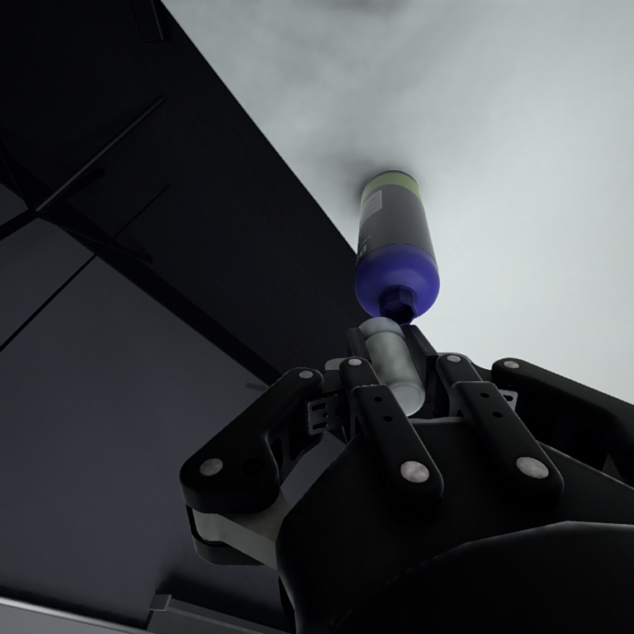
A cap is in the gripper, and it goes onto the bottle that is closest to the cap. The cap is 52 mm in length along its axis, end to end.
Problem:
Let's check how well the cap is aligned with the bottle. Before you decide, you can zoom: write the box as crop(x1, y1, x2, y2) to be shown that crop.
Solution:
crop(250, 250, 480, 480)
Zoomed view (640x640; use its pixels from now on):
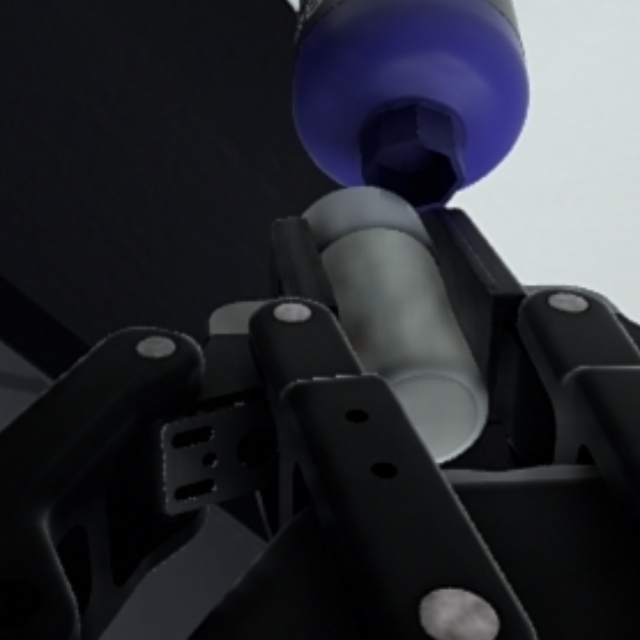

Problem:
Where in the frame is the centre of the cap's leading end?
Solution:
[356, 246]

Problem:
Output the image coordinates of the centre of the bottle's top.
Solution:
[413, 177]

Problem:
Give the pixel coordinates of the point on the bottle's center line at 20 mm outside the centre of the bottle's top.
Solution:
[418, 251]

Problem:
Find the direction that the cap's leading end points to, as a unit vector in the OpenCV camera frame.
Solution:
[-0.02, -0.41, 0.91]

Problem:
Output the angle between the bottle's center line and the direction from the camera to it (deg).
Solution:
42

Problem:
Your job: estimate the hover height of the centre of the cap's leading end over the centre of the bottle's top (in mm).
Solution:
15.4

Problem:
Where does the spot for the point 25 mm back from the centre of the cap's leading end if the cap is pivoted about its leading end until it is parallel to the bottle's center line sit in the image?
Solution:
[356, 352]

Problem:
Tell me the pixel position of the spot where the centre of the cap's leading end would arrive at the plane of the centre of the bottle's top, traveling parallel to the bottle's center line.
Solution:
[356, 190]

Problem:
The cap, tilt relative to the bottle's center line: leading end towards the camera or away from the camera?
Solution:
Away

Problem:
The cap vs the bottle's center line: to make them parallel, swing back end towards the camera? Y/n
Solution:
No

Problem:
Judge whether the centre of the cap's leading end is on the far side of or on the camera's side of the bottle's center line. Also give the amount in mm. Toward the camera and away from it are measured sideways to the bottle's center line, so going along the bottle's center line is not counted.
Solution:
3.0 mm to the far side

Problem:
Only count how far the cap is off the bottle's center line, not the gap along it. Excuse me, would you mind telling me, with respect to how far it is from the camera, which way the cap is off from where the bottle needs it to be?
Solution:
Too far from the camera

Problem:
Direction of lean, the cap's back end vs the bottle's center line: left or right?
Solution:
Right

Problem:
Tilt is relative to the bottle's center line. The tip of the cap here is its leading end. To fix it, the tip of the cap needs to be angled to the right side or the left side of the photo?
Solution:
It needs to be angled to the right side.
